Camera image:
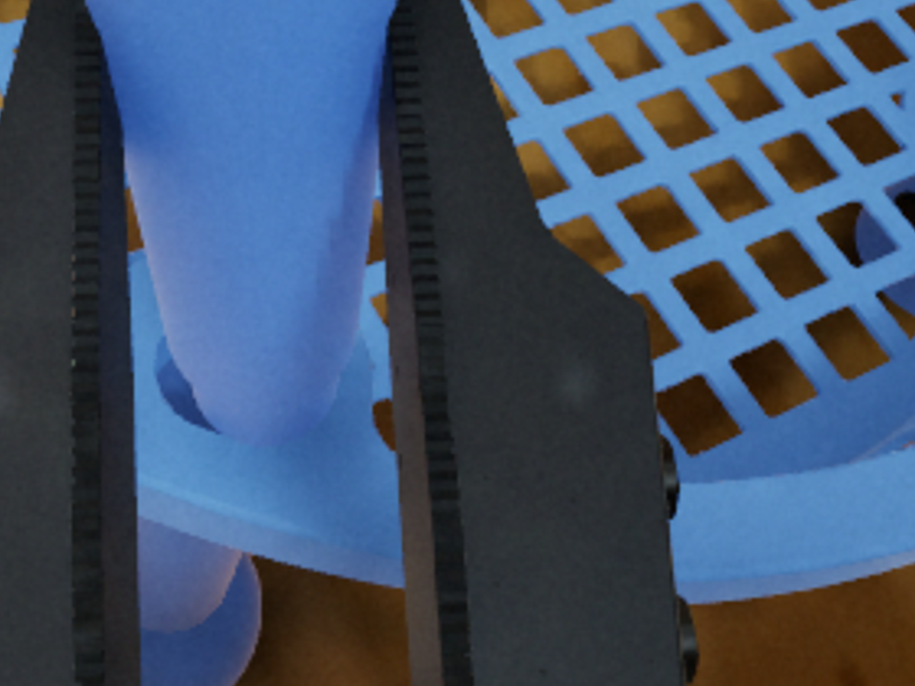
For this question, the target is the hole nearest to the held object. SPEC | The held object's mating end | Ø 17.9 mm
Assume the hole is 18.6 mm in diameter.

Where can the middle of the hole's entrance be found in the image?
(226, 367)
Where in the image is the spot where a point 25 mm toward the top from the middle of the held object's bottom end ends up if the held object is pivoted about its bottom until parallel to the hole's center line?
(301, 274)
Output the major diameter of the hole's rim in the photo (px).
144
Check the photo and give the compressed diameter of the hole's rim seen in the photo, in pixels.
127
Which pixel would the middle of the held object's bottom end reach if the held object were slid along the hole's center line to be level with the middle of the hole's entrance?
(254, 408)
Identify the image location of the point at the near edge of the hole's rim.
(206, 429)
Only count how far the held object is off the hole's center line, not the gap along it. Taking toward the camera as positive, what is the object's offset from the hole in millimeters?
4.4 mm
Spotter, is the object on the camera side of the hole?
Yes
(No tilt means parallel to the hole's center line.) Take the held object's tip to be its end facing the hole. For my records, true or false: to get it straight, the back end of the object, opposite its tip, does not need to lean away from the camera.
False
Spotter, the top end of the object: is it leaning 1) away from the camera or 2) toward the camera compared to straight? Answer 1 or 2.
2
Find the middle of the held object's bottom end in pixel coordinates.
(265, 378)
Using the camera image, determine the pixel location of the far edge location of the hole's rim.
(246, 308)
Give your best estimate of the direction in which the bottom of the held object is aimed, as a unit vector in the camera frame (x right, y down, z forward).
[0.01, 0.40, 0.92]
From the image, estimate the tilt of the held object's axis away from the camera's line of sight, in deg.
18
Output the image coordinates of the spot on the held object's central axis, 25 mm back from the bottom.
(260, 304)
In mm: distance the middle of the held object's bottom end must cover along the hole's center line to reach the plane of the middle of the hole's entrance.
8.6 mm
